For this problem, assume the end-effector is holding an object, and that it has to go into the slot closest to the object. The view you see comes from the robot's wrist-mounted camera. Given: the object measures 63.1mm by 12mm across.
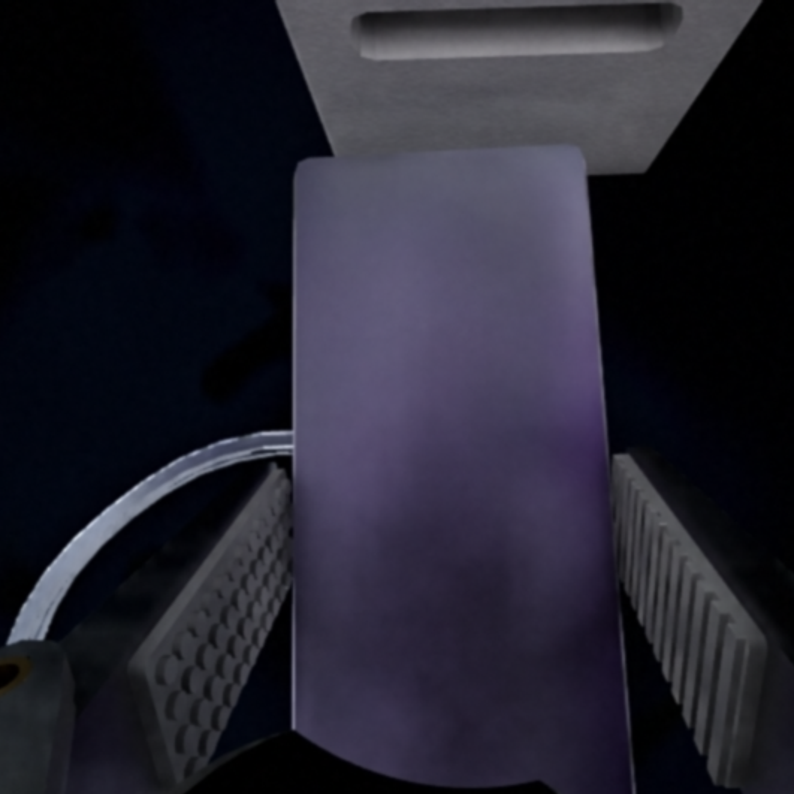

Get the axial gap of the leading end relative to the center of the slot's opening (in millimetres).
16
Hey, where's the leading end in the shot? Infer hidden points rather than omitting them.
(439, 159)
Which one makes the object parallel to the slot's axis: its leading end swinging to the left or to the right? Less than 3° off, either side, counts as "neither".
neither
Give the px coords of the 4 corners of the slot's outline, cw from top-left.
(344, 12), (692, 1), (666, 50), (356, 60)
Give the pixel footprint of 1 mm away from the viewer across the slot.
3.8
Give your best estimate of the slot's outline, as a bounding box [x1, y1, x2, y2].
[344, 1, 692, 60]
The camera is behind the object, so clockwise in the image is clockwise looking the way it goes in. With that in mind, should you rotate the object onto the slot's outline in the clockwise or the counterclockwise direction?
Rotate it in the clockwise direction.
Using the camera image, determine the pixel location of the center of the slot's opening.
(515, 32)
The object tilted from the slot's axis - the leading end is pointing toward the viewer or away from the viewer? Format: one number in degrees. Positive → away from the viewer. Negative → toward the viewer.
5.8
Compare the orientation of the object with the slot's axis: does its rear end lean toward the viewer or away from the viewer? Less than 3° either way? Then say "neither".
toward
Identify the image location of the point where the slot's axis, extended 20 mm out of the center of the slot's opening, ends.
(520, 133)
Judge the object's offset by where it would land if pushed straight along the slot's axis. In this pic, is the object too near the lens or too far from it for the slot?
Too far
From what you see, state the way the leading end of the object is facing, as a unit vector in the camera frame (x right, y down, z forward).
[-0.04, -0.99, 0.15]
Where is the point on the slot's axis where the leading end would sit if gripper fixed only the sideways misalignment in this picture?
(519, 112)
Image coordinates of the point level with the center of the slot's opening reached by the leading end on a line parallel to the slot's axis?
(436, 89)
